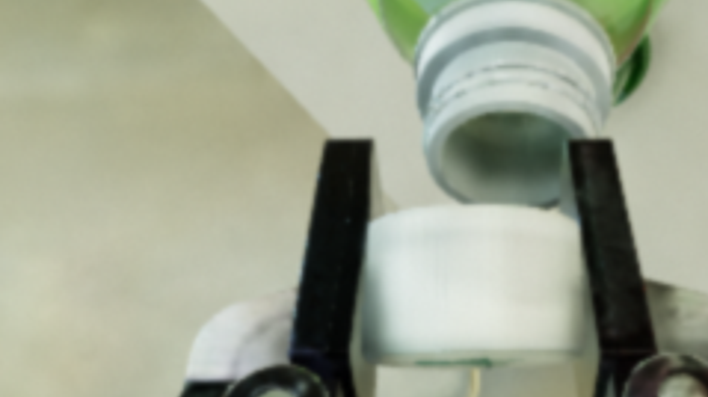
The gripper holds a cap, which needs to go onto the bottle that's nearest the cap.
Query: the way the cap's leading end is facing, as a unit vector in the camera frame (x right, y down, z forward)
[-0.02, -0.97, 0.23]
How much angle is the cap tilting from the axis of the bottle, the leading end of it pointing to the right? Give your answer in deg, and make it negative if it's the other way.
-4.0
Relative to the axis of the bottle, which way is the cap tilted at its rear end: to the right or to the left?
Right
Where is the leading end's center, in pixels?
(472, 230)
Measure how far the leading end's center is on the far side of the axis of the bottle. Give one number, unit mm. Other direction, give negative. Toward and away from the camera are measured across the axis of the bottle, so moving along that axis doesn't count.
-3.7
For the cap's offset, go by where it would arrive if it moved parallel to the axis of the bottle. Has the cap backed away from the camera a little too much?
No
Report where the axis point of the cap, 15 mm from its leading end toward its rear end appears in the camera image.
(474, 344)
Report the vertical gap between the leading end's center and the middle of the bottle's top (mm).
15.9 mm
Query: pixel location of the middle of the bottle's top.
(511, 163)
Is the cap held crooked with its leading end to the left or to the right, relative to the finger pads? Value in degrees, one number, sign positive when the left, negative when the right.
-0.5
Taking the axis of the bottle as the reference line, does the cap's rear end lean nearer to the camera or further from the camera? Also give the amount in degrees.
Further, 24.6 degrees
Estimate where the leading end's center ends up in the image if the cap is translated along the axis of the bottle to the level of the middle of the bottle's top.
(478, 144)
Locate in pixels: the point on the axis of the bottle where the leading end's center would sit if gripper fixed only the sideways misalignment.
(507, 249)
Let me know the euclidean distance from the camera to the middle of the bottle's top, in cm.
12.8 cm
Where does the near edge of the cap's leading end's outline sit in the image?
(475, 201)
